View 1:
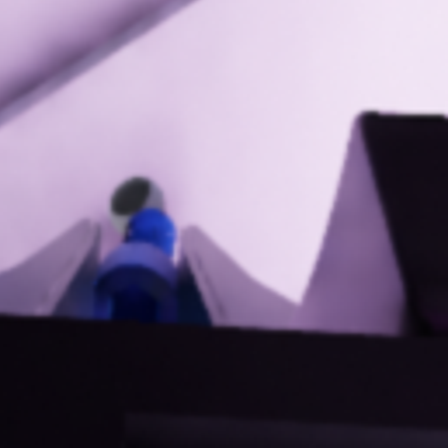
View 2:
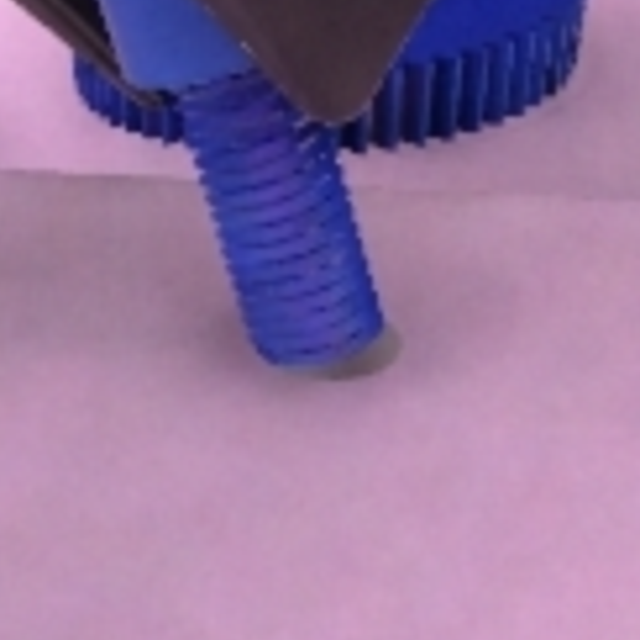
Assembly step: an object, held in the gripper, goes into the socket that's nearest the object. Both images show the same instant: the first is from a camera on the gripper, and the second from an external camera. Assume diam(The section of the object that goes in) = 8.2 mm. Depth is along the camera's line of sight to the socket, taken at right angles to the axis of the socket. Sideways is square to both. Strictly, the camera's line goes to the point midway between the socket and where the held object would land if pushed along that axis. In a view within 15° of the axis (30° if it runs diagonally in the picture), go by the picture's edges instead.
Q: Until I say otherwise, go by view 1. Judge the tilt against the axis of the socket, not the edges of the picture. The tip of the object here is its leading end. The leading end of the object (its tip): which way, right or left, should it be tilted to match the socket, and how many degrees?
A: Left, 16°
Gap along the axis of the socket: 2.9 mm
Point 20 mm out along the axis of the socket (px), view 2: [336, 64]
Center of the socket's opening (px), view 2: [325, 336]
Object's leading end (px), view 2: [316, 333]
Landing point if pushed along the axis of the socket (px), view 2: [315, 368]
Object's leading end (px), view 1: [151, 234]
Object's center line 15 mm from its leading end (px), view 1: [141, 273]
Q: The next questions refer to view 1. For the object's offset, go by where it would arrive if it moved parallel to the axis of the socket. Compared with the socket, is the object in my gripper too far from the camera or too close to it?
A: It's too far from the camera.
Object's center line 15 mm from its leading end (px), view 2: [252, 125]
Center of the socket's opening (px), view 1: [137, 207]
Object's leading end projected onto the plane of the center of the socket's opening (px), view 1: [148, 229]
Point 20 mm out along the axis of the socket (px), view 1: [159, 243]
